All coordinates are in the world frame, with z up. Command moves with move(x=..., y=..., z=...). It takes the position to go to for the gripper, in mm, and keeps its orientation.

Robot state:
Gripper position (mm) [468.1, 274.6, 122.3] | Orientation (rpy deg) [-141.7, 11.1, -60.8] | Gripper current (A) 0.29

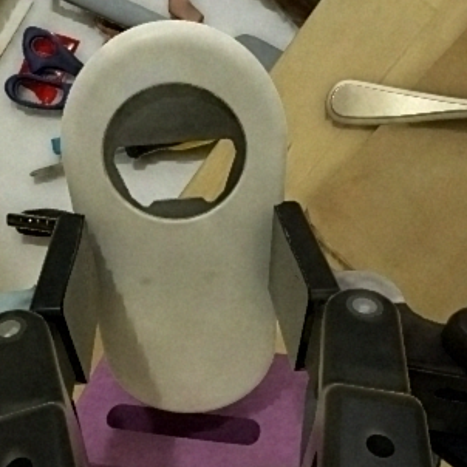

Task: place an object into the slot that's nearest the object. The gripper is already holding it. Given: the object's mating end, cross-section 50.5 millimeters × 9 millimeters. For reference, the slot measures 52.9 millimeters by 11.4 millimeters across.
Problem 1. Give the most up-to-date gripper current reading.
0.29 A
